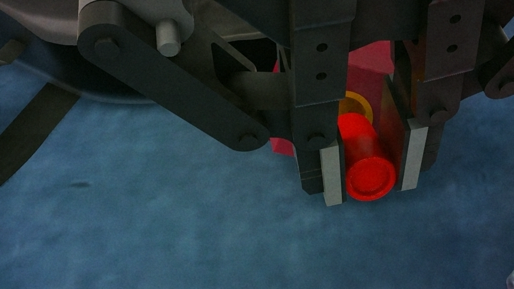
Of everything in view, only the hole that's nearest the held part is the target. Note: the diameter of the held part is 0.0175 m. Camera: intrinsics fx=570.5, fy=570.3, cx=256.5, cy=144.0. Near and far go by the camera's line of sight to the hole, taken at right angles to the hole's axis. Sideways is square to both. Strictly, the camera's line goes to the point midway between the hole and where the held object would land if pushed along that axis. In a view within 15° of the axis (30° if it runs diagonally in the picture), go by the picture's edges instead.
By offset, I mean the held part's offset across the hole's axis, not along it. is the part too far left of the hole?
no
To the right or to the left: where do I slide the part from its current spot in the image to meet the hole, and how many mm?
To the left, 2 mm
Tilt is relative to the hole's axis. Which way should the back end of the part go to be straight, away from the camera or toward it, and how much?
Away from the camera, 2 degrees.
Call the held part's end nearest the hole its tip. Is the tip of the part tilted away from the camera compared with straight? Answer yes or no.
yes
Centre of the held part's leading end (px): (348, 132)
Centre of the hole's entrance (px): (338, 122)
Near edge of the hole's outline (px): (327, 99)
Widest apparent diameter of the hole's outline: 59 px
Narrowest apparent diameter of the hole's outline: 48 px
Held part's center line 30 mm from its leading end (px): (369, 178)
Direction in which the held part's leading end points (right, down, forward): [-0.09, -0.51, 0.85]
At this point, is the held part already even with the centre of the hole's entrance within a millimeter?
No
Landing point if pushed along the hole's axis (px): (342, 120)
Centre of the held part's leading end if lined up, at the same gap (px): (343, 134)
